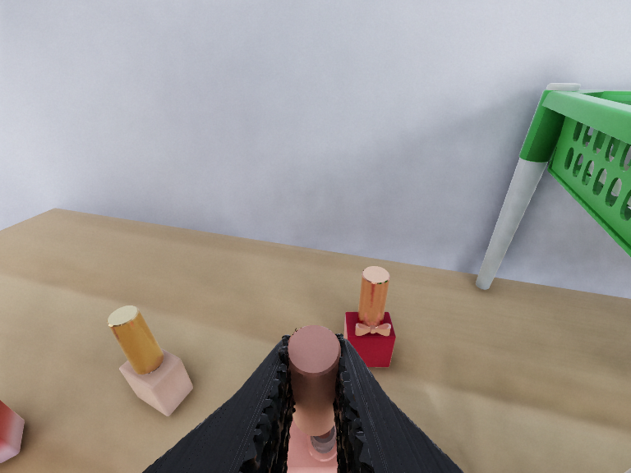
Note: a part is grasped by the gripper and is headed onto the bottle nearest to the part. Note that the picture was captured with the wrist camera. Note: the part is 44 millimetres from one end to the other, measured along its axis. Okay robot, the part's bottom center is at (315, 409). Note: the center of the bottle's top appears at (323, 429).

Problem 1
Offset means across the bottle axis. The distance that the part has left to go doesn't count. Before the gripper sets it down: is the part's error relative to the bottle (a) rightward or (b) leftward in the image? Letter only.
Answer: b

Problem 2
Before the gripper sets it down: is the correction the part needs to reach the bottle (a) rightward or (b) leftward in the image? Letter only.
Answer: a

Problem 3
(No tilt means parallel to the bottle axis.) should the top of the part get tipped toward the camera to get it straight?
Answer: no

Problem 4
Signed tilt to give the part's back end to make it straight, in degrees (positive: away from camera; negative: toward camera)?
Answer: +6°

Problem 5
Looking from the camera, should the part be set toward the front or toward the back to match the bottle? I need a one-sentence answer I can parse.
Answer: It should be set toward the back.

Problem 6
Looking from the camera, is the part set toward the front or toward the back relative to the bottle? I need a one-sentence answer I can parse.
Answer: It is set toward the front.

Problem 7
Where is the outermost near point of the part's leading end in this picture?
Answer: (315, 436)

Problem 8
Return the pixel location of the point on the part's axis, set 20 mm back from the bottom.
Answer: (314, 385)

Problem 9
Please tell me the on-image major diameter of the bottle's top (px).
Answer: 27 px

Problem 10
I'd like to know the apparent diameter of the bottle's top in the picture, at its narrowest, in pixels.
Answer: 24 px

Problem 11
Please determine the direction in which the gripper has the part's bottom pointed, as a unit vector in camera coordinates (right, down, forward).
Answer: [0.01, 0.78, 0.62]

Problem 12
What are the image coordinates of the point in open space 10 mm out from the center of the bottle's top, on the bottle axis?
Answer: (323, 417)

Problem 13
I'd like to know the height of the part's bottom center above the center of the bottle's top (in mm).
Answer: 20.5 mm

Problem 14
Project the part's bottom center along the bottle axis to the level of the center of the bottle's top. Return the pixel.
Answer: (316, 434)

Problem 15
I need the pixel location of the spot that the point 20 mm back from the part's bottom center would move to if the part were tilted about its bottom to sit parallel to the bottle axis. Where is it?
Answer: (314, 378)

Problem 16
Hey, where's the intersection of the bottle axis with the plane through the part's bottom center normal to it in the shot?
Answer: (323, 404)

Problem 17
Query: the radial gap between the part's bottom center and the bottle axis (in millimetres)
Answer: 3.4 mm
